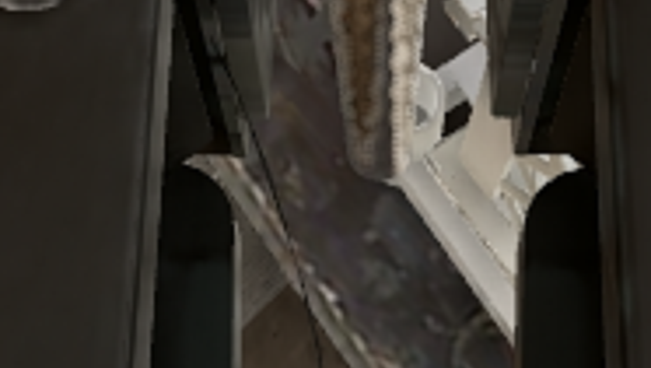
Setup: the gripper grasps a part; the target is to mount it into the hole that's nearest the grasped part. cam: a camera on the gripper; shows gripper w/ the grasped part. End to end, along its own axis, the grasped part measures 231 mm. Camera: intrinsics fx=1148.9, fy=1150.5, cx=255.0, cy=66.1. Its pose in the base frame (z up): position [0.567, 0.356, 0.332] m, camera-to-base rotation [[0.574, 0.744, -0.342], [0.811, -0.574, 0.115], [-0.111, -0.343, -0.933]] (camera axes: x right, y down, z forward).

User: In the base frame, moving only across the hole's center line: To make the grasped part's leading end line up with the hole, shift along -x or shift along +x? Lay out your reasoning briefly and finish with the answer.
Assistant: Move right ≈ 6.4 mm, along [0.61, 0.79, 0.00]
Move farther from the camera ≈ 17.4 mm, along [-0.79, 0.61, 0.00]
x: 6.4 × 0.61 + 17.4 × -0.79 = -9.8 mm
Final answer: -x

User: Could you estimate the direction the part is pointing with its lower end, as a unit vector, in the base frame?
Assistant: [-0.02, 0.01, -1.00]

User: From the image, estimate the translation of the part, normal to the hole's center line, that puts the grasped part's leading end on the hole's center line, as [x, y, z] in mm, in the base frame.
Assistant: [-9.8, 15.7, 0.0]

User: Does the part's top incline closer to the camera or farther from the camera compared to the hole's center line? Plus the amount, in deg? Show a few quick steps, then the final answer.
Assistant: If it were straight, the part would be seen about 16° from end-on
It's seen about 15° from end-on
Its top leans 16 - 15 = 1° closer to the camera, so its lower end points farther from the camera
Final answer: Closer, 1°

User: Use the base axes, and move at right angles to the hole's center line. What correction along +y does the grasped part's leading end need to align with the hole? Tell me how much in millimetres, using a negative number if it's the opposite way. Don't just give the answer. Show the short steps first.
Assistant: Move right ≈ 6.4 mm, along [0.61, 0.79, 0.00]
Move farther from the camera ≈ 17.4 mm, along [-0.79, 0.61, 0.00]
y: 6.4 × 0.79 + 17.4 × 0.61 = 15.7 mm
Final answer: 15.7

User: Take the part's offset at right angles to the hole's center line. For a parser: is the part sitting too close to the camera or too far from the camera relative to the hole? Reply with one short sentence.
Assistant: It is too close to the camera.

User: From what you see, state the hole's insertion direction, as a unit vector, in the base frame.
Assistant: [0.00, 0.00, -1.00]
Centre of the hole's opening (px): (405, 97)
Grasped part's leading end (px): (379, 149)
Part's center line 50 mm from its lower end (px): (378, 85)
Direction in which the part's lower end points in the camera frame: [0.11, 0.32, 0.94]
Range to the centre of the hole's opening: 29.5 cm
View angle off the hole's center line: 19°

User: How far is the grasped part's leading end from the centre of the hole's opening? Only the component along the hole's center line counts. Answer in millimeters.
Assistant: Hard to tell at this size: about 2 to 32 mm. A closer look would help.
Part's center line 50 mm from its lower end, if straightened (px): (376, 79)
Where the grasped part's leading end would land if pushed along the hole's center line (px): (379, 163)
